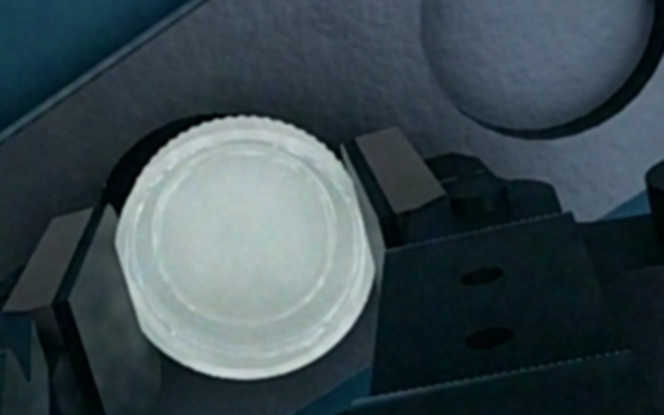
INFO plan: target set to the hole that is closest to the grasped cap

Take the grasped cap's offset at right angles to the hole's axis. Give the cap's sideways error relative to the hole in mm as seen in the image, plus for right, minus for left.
+3.3 mm

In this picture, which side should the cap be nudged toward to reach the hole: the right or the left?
It should be nudged toward the left.

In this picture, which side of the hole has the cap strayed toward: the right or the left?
It has strayed toward the right.
